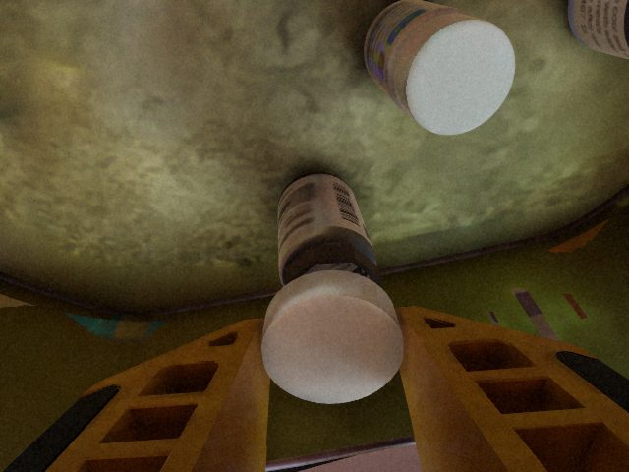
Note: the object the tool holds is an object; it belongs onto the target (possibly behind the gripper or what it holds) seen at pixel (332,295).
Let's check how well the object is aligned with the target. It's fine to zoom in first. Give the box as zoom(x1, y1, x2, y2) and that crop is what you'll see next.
zoom(210, 190, 440, 420)
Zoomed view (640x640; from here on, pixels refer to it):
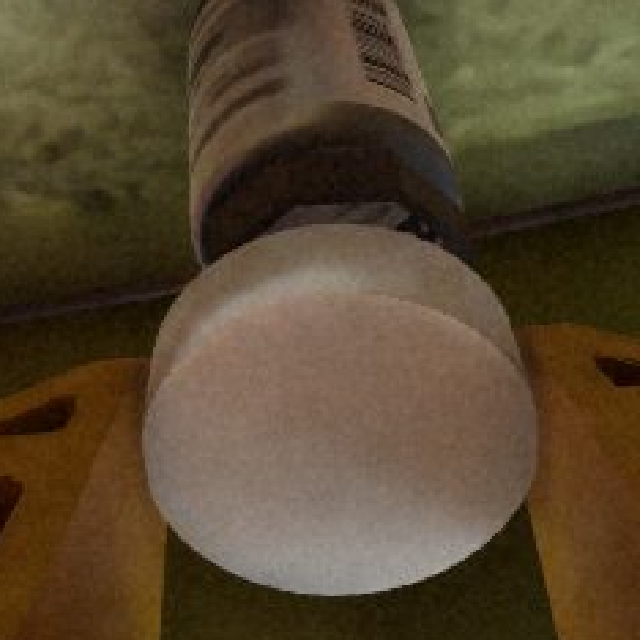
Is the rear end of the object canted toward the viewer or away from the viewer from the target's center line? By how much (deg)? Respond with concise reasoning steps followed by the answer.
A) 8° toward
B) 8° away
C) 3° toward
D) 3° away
If it were straight, the object would be seen about 48° from end-on
It's seen about 40° from end-on
Its rear end leans 48 - 40 = 8° toward the viewer, so its leading end points away from the viewer
=> A
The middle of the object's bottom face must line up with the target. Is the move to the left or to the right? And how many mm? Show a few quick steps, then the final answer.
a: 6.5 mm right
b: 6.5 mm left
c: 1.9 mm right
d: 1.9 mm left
Leading end at (334, 375), target at (340, 294)
Gap along the axis ≈ 11.4 mm
Pushed straight on, it lands at (321, 289)
Its miss has a component of 18.7 px to the left
Scale that way ≈ 10.03 px/mm
Offset = 18.7 / 10.03 = 1.9 mm
=> c
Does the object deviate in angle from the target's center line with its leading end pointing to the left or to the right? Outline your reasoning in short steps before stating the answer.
Leading end at (334, 375)
10 mm back along its center line: (340, 454)
If it were straight, that would be at (348, 465)
The difference has a component of 6.3 px to the left
At about 12.03 px/mm, that's 6.3 / 12.03 = 0.5 mm
Its rear end leans asin(0.5 / 10) = 3° that way, so its leading end points to the right
=> Right
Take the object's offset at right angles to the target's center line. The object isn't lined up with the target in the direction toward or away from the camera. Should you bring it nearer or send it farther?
Farther
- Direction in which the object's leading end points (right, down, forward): [-0.01, -0.46, 0.89]
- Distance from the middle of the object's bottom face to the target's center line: 2.1 mm
